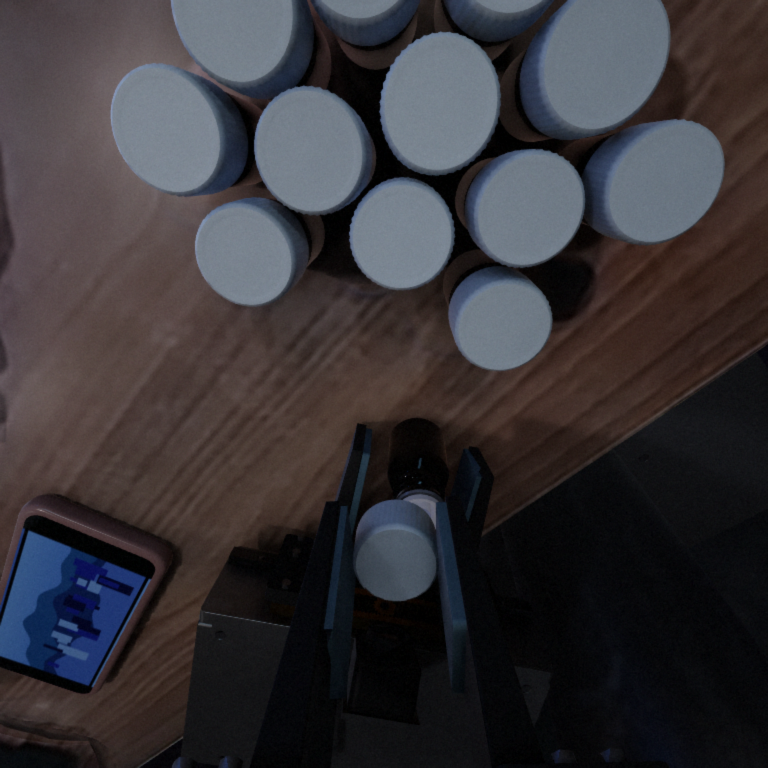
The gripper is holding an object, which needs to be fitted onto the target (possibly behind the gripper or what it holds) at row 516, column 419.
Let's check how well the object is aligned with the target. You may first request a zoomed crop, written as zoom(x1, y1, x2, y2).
zoom(340, 440, 490, 590)
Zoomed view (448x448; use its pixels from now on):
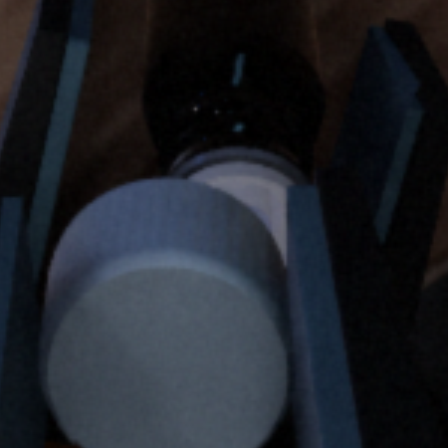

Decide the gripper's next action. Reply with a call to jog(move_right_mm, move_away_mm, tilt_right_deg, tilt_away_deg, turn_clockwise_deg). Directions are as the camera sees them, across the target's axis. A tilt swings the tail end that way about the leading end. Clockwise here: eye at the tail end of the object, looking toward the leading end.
jog(8.4, 0.2, -1, 15, 0)

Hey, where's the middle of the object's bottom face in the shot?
(167, 286)

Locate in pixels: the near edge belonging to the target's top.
(239, 174)

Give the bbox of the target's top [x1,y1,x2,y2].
[168, 175, 309, 280]

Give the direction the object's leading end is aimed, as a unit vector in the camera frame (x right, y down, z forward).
[0.03, -0.21, 0.98]

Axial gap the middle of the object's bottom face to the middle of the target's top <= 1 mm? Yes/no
no

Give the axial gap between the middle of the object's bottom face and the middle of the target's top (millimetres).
9 mm

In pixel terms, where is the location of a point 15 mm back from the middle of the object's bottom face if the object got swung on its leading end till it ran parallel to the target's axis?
(165, 399)

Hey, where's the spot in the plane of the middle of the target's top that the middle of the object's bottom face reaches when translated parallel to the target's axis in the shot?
(169, 227)

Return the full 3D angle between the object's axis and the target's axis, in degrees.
15°
